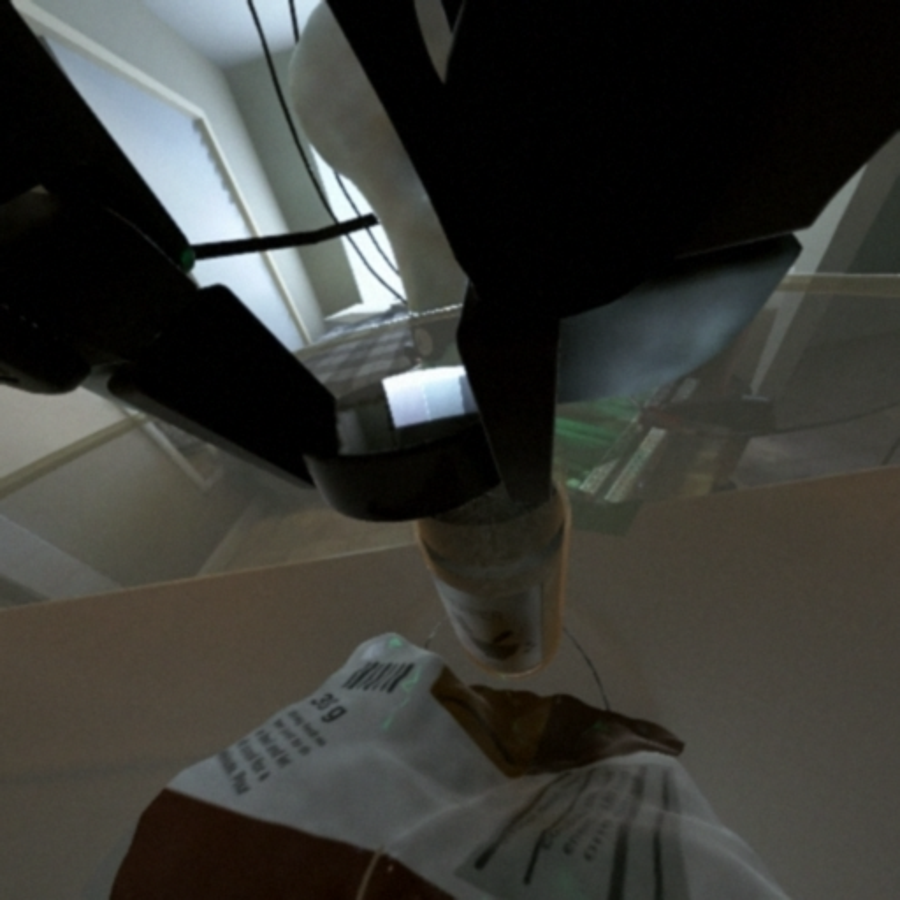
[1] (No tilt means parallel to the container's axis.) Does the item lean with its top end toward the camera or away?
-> away
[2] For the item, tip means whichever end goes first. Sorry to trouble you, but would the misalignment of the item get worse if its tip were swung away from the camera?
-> No
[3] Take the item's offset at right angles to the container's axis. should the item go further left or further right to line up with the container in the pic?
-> further right
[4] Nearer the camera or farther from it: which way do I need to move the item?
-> Farther from it.
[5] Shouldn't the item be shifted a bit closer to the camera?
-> No
